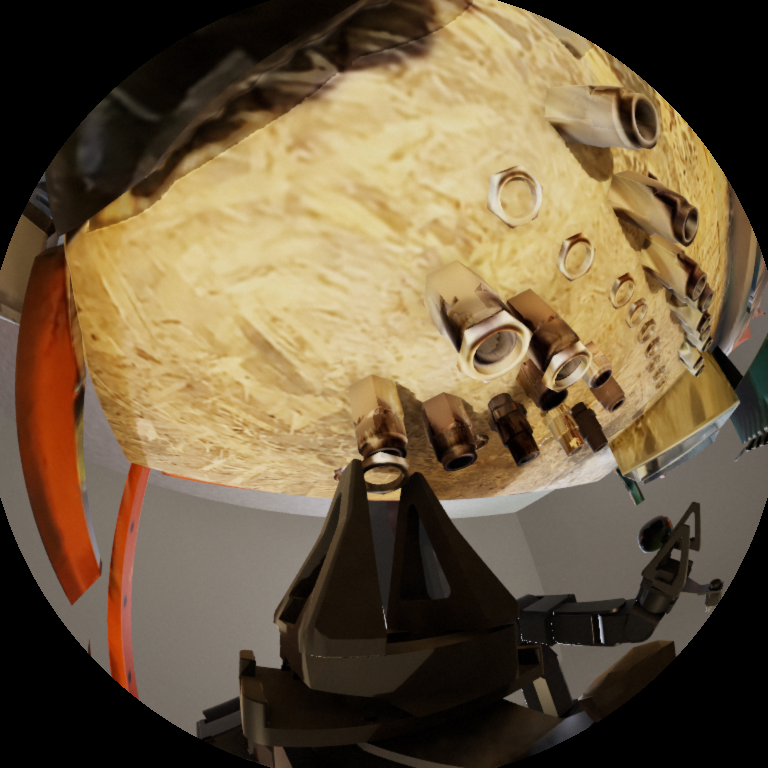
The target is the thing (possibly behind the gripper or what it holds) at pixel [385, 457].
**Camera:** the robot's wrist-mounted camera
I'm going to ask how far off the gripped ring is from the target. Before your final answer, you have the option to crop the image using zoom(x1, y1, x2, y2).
zoom(340, 430, 440, 530)
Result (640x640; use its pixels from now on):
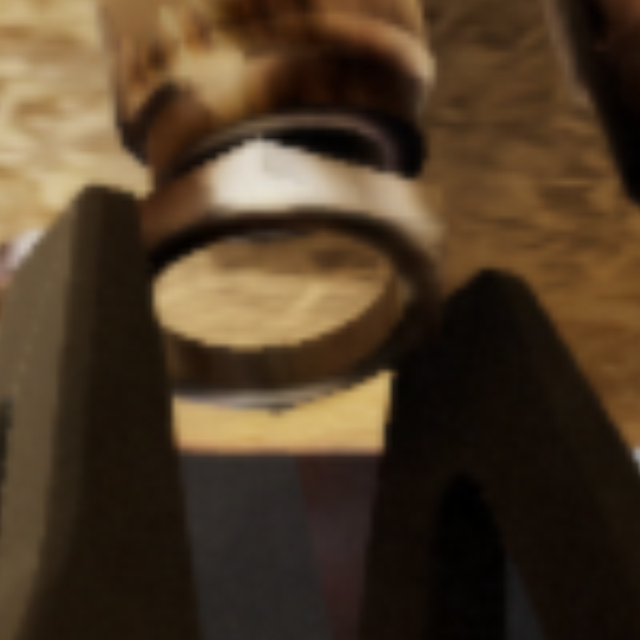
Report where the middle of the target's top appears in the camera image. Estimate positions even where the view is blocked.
(291, 177)
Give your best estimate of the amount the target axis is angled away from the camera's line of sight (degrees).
62
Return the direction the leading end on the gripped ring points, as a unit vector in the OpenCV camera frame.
[-0.12, -0.55, 0.83]
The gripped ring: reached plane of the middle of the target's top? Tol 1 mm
No
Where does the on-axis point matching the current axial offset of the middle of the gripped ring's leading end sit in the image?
(310, 265)
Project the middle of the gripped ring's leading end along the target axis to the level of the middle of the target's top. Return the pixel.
(248, 182)
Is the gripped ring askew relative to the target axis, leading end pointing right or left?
Right
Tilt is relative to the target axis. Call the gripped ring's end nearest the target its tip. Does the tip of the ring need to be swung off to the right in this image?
No.
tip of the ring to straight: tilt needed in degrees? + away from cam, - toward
-13°
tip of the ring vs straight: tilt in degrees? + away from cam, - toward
+13°
